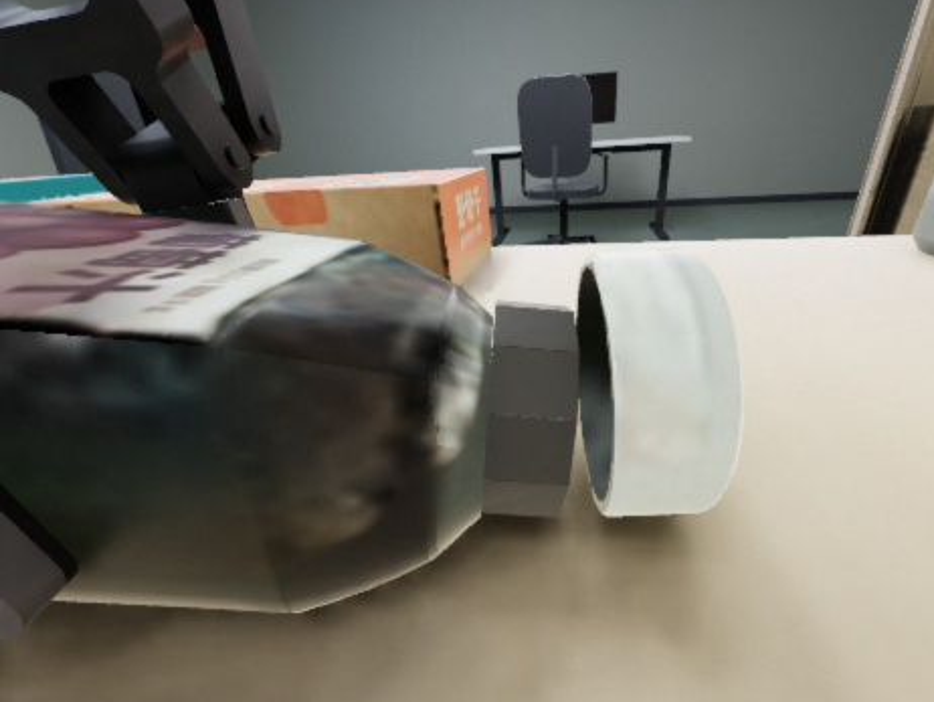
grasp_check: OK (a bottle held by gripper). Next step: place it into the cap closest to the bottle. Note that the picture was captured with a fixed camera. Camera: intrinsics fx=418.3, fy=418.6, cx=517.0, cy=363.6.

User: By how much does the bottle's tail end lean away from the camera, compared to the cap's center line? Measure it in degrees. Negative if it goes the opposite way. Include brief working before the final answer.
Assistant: Leading end at (558, 409)
50 mm back along its center line: (272, 387)
If it were straight, that would be at (286, 420)
The difference has a component of 17.5 px nearer to the camera
At about 3.4 px/mm, that's 17.5 / 3.4 = 5.1 mm
Its tail end leans asin(5.1 / 50) = 6° that way, so its leading end points further from the camera
Answer: -6
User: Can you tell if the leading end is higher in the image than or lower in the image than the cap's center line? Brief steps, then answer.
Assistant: Leading end at (558, 409), cap at (590, 382)
Gap along the axis ≈ 5.5 mm
Pushed straight in, it lands at (589, 408)
Its miss has a component of 25.4 px toward the bottom of the picture
Scale that way ≈ 5.74 px/mm
Offset = 25.4 / 5.74 = 4.4 mm
Answer: Lower
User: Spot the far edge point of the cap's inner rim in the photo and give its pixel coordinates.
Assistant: (579, 385)
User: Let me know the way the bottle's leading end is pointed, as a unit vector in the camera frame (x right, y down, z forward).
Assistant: [1.00, 0.08, 0.05]
